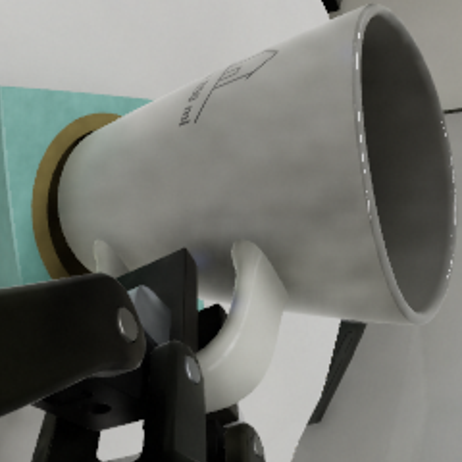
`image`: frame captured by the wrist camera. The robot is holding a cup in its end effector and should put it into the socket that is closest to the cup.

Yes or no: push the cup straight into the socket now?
No. Tilt the cup's back end 8° to the far side, pivoting on its leading end. Move the cup 3 mm toward the bottom of the picture. Then slide it straight in.
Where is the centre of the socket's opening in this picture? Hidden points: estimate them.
[117, 212]
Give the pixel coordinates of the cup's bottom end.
[126, 204]
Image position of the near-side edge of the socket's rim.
[47, 218]
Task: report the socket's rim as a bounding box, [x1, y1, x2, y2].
[47, 128, 171, 297]
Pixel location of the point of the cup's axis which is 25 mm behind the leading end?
[164, 198]
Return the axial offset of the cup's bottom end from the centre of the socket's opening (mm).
8 mm
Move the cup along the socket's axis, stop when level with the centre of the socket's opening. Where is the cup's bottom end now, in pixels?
[114, 205]
